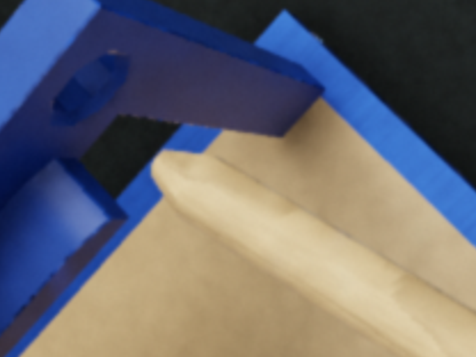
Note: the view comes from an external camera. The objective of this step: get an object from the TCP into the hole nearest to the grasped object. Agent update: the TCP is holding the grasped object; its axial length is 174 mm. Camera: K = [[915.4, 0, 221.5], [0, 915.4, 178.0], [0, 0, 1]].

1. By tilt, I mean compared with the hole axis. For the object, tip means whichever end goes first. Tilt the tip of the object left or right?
Right
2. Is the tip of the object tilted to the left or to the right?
The tip is tilted to the left.
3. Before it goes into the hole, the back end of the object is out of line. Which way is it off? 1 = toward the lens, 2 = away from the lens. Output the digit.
1
